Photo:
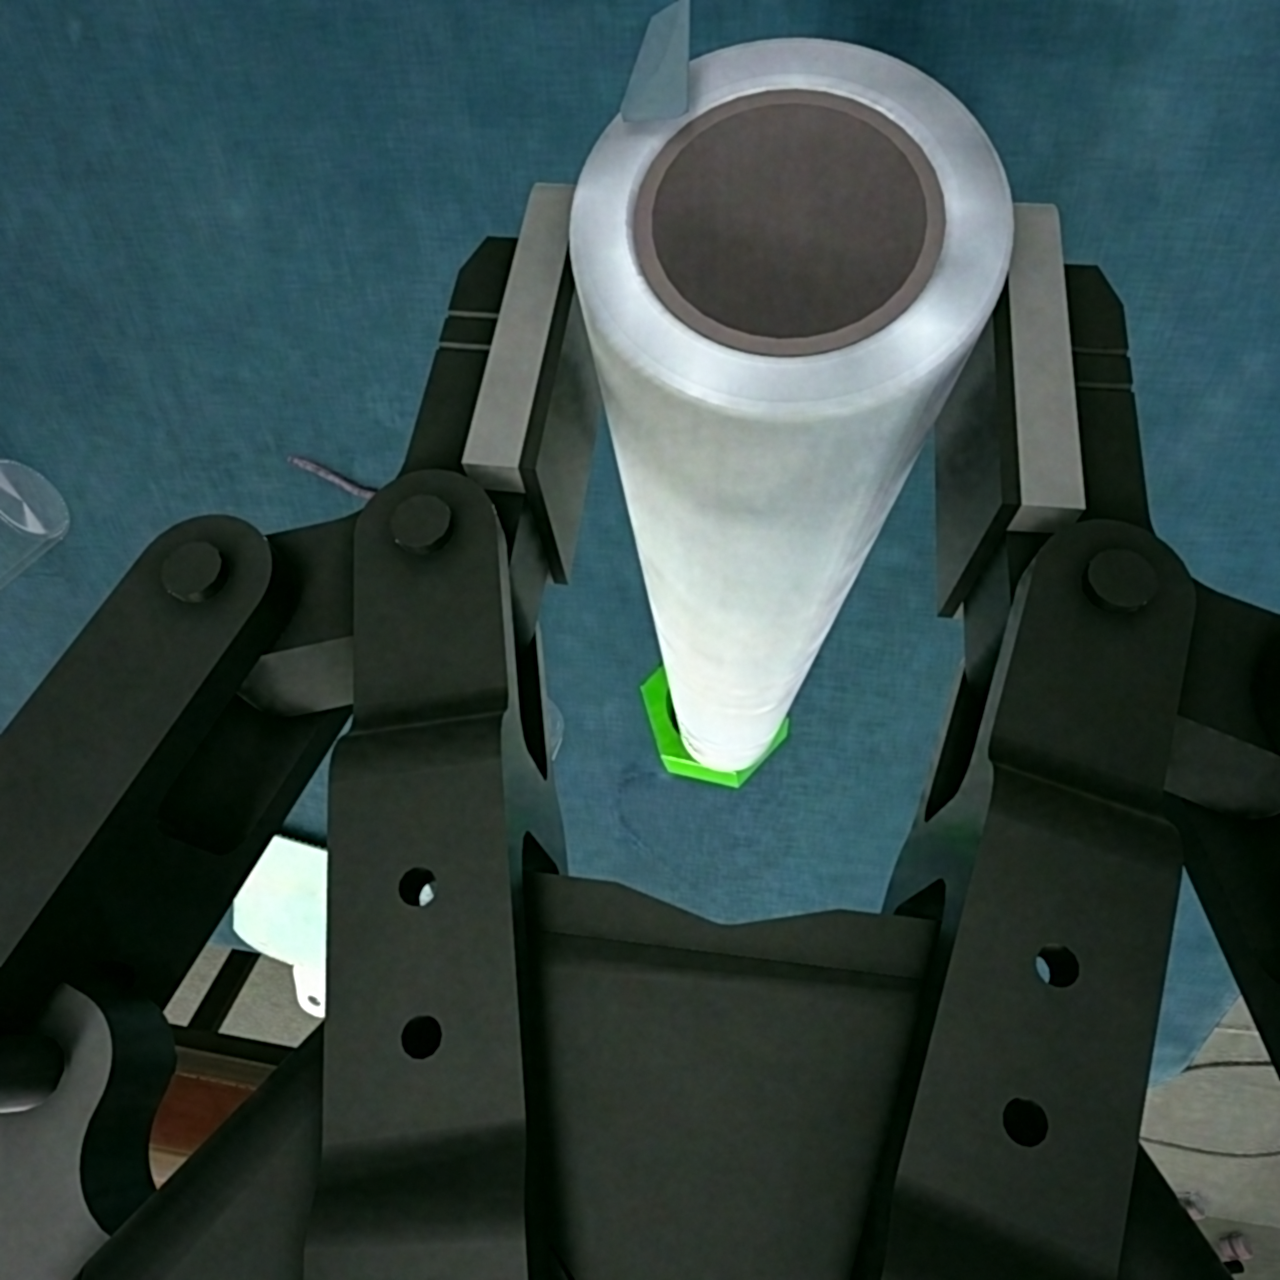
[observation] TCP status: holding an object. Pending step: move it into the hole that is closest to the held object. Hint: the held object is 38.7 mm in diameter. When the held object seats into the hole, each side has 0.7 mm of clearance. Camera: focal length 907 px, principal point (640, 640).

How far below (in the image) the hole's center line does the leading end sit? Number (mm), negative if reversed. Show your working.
Leading end at (726, 724), hole at (713, 701)
Gap along the axis ≈ 3.8 mm
Pushed straight in, it lands at (727, 726)
Its miss has a component of 25.2 px toward the bottom of the picture
Scale that way ≈ 2.33 px/mm
Offset = 25.2 / 2.33 = 10.8 mm
Answer: 10.8
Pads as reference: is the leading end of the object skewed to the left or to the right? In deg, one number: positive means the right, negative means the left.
0
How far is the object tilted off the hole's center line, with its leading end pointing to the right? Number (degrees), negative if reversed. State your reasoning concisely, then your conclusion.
Leading end at (726, 724)
50 mm back along its center line: (729, 703)
If it were straight, that would be at (722, 692)
The difference has a component of 6.7 px to the right
At about 2.79 px/mm, that's 6.7 / 2.79 = 2.4 mm
Its rear end leans asin(2.4 / 50) = 3° that way, so its leading end points to the left
Answer: -3
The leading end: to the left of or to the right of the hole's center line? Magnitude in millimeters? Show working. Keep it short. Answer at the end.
Leading end at (726, 724), hole at (713, 701)
Gap along the axis ≈ 3.8 mm
Pushed straight in, it lands at (727, 726)
Its miss has a component of 13.1 px to the right
Scale that way ≈ 2.4 px/mm
Offset = 13.1 / 2.4 = 5.5 mm
Answer: 5.5 mm right
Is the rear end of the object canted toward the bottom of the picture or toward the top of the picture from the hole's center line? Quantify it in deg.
5° down
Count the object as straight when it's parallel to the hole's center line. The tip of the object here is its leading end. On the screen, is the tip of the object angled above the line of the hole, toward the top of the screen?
Yes
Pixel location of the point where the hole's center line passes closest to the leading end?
(712, 699)
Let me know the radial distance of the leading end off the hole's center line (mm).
12.1
